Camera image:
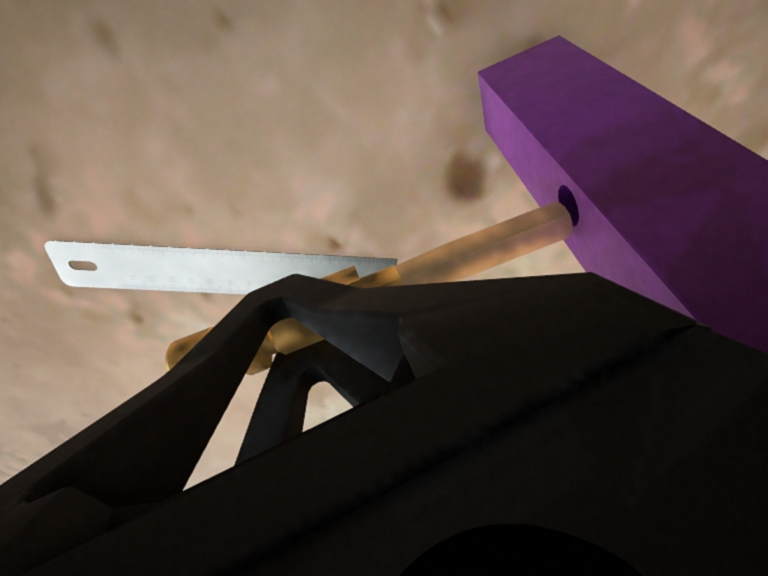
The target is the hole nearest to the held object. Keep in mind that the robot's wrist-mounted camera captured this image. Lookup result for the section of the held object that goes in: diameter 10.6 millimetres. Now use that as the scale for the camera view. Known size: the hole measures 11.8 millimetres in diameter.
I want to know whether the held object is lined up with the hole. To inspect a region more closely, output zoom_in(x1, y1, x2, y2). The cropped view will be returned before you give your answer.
zoom_in(390, 100, 600, 310)
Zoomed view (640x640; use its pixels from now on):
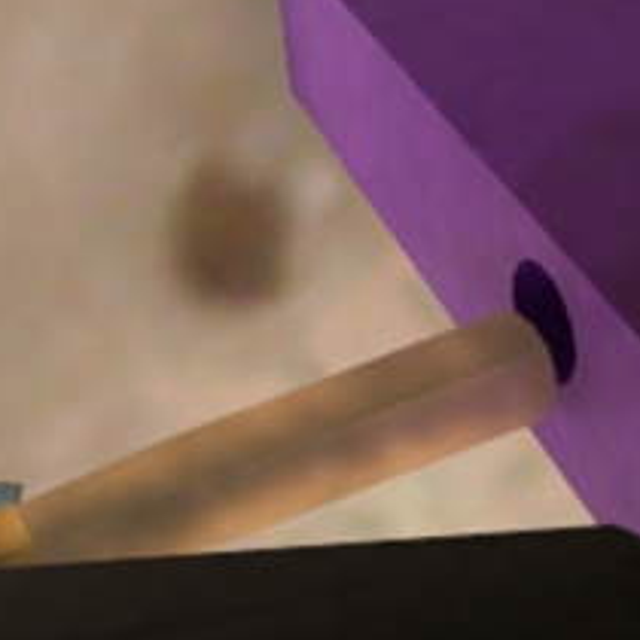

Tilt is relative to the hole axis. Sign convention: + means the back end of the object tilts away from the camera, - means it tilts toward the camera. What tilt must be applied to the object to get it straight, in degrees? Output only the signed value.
+15

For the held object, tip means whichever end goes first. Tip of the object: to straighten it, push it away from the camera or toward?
Toward

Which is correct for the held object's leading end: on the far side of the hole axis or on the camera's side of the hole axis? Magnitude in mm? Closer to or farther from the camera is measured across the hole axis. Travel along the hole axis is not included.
0.0 mm

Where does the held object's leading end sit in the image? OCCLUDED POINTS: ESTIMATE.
[514, 367]

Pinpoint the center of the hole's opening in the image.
[542, 323]

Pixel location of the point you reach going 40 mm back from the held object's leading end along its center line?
[108, 525]

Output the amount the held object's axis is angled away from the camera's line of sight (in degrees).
57°

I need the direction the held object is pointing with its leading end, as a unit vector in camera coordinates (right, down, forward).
[0.93, -0.36, 0.06]

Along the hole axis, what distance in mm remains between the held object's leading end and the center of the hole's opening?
3.4 mm

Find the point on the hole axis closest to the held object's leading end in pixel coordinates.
[504, 337]

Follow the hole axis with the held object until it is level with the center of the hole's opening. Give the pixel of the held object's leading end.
[552, 354]
